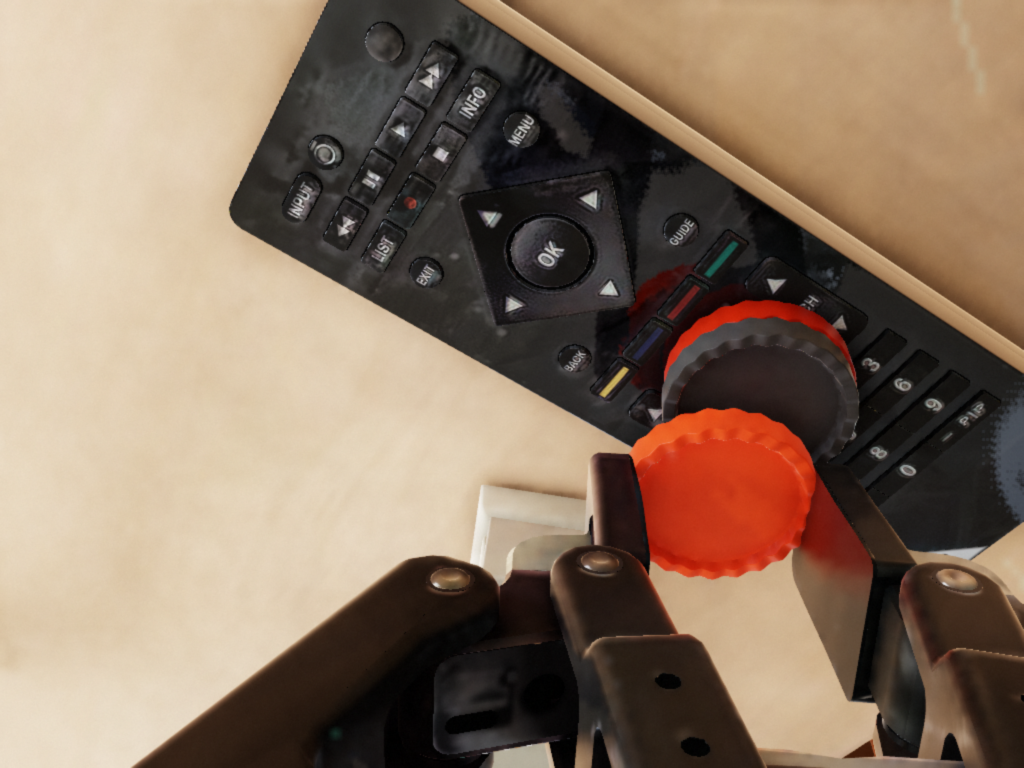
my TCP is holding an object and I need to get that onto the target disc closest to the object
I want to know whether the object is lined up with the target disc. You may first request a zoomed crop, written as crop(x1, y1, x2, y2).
crop(490, 240, 1000, 750)
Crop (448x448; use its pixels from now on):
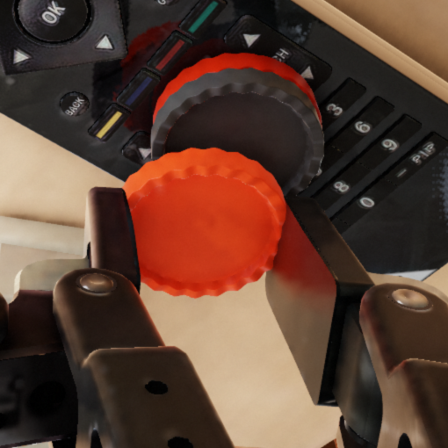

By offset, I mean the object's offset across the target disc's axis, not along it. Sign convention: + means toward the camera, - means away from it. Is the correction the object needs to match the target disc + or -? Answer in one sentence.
The correction is +.

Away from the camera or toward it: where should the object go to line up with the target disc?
Toward it

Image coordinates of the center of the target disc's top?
(236, 155)

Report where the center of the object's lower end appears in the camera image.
(196, 214)

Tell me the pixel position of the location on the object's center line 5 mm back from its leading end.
(199, 232)

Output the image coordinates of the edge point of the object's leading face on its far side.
(206, 274)

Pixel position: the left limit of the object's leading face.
(112, 227)

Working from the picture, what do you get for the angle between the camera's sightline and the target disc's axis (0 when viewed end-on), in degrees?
37.9

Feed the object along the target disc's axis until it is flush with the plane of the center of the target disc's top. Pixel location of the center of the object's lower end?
(193, 186)

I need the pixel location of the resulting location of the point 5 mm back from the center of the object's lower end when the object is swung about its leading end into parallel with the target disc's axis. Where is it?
(198, 232)

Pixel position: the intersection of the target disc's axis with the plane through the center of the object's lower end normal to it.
(242, 183)
